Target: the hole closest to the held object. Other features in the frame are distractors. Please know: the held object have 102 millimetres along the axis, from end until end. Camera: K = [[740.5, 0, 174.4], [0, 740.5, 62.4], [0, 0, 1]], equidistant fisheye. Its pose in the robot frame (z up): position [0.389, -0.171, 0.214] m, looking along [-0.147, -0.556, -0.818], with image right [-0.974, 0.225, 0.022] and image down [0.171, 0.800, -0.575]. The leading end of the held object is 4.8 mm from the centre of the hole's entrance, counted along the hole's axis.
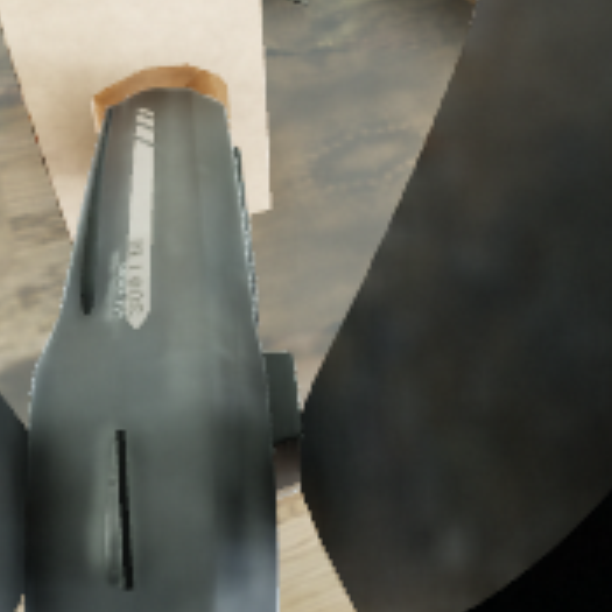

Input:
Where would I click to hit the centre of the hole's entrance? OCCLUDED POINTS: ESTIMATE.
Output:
(160, 123)
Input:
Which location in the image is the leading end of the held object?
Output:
(166, 135)
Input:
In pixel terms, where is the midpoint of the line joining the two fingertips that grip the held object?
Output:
(161, 465)
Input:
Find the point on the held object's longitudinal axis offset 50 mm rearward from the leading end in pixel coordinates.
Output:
(166, 335)
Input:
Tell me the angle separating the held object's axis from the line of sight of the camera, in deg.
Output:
40°
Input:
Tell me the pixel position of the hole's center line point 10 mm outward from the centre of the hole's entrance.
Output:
(170, 155)
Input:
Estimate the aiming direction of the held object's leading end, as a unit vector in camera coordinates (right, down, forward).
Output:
[-0.01, -0.57, 0.82]
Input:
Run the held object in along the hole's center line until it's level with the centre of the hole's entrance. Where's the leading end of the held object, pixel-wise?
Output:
(161, 120)
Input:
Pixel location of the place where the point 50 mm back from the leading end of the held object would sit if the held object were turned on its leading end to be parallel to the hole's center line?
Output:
(232, 334)
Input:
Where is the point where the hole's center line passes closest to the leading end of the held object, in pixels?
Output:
(164, 138)
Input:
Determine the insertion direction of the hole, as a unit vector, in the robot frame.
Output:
[0.00, -0.95, -0.31]
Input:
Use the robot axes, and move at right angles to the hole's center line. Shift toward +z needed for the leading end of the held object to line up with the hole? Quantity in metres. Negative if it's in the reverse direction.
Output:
-0.0008
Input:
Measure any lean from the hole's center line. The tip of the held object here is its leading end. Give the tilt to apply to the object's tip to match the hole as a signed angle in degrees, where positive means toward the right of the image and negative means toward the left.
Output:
-12°
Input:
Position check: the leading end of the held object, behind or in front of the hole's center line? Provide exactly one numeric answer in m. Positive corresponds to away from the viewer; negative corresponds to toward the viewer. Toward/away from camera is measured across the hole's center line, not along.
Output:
-0.0008
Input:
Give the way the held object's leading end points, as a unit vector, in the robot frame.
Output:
[-0.21, -0.91, -0.35]
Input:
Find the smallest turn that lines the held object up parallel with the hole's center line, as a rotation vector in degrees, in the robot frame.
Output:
[-3, -4, 12]
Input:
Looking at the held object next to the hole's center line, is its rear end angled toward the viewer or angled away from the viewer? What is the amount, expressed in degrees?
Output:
toward, 5°
